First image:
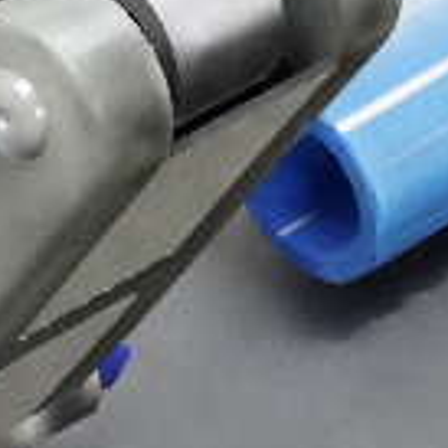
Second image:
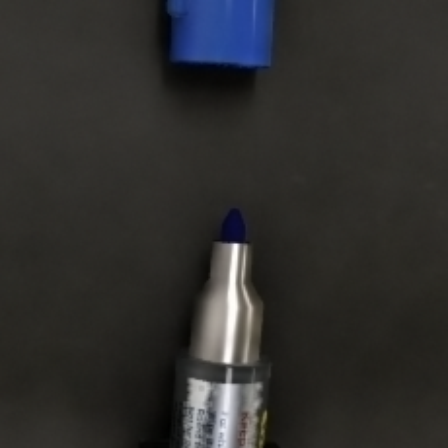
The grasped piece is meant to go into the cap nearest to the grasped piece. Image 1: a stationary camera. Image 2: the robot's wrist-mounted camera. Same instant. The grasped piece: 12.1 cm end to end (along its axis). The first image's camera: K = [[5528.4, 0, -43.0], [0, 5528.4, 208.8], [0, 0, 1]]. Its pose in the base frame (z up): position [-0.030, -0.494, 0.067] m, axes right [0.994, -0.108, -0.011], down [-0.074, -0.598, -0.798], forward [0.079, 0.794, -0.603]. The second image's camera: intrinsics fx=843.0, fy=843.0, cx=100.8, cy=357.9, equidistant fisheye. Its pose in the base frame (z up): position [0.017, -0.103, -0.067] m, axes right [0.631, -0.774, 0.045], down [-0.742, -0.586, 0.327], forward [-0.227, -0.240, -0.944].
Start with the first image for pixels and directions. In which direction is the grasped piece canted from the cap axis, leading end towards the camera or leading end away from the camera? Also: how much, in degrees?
Away, 3.7 deg

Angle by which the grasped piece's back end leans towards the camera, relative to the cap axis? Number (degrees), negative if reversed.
3.7

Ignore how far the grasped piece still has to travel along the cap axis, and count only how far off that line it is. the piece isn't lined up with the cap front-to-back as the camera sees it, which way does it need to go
back, away from the camera

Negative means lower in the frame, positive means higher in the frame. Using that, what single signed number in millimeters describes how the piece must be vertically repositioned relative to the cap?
+3.7 mm

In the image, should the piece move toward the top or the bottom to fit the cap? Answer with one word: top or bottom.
top

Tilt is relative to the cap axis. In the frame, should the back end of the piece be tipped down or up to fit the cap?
down

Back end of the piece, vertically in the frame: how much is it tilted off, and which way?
4.5°, up

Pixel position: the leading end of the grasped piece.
(126, 349)

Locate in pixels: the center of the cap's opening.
(303, 191)

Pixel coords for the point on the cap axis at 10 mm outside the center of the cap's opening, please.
(220, 240)

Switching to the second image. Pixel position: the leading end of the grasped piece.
(235, 207)

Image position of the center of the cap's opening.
(220, 65)

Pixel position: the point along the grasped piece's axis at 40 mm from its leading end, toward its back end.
(218, 419)

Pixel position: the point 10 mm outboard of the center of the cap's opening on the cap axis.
(217, 121)

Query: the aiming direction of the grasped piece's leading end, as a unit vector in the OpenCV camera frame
[0.05, -0.97, -0.23]

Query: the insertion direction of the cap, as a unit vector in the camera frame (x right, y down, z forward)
[0.04, -0.95, -0.32]

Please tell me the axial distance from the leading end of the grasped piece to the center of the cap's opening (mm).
25.5 mm

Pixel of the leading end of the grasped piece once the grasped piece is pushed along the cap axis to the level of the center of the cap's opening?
(244, 67)

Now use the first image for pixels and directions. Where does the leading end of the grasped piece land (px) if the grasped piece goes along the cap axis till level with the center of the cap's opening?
(340, 219)

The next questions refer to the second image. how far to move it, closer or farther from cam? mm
closer, 1.5 mm

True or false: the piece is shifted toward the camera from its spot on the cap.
False
